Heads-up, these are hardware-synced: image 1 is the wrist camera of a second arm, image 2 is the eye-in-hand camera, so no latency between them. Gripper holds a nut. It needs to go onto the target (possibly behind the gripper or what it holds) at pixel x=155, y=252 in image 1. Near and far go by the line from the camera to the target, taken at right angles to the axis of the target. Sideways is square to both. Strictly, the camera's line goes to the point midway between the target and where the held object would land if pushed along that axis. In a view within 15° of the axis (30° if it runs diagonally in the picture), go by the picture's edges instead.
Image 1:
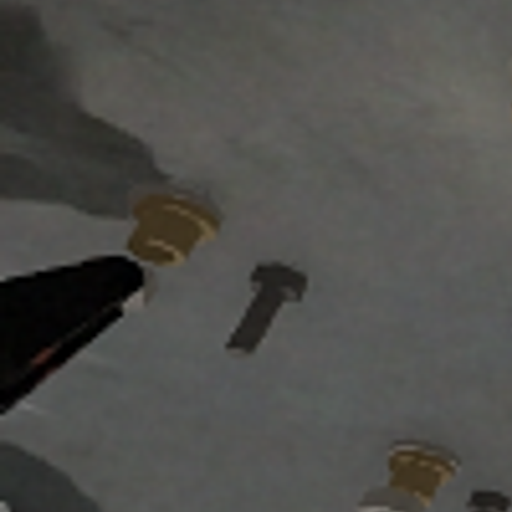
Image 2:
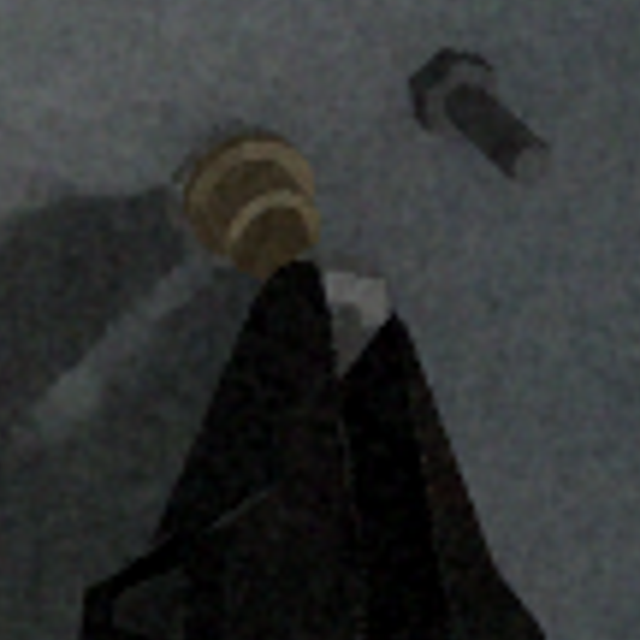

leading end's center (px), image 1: x=122, y=273
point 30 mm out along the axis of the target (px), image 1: x=69, y=386
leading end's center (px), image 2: x=318, y=300
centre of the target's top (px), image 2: x=274, y=235
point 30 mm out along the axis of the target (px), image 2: x=396, y=423
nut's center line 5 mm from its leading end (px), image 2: x=335, y=325
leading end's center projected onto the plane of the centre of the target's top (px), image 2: x=309, y=285
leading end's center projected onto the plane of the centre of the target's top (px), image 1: x=129, y=261
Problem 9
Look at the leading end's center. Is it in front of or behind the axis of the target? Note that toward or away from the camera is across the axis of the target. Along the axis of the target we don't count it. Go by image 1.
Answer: behind
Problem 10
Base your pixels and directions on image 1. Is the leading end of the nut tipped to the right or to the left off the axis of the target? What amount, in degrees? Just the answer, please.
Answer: 1.3° left
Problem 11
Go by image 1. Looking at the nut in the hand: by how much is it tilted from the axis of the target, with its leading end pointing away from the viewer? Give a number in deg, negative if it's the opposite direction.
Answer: 4.2
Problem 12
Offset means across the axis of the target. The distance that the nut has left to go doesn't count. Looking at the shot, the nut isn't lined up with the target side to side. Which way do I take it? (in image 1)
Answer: Right
